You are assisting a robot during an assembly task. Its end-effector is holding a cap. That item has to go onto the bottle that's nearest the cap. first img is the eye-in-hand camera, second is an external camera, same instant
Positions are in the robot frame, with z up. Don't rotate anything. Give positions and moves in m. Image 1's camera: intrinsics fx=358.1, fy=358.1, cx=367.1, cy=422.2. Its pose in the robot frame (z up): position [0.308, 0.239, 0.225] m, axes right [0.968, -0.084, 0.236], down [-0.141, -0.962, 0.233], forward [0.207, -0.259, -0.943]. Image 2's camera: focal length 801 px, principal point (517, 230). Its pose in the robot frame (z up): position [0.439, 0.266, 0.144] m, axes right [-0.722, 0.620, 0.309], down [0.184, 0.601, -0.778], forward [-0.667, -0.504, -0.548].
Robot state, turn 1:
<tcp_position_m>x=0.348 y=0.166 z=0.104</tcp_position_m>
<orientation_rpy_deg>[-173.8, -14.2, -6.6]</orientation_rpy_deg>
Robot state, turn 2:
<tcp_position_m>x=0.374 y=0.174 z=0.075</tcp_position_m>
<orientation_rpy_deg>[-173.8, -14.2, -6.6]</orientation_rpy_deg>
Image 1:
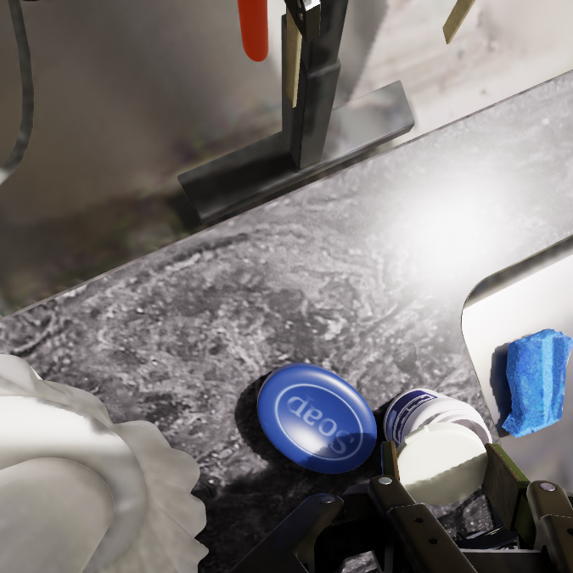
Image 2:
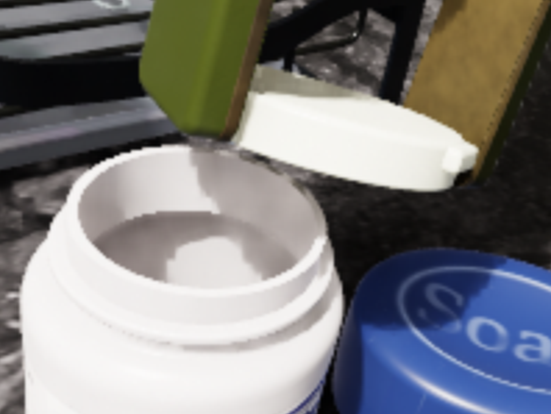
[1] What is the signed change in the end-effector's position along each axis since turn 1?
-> x=0.026 y=0.008 z=-0.029
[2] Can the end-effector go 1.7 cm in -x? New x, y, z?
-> x=0.357 y=0.174 z=0.075
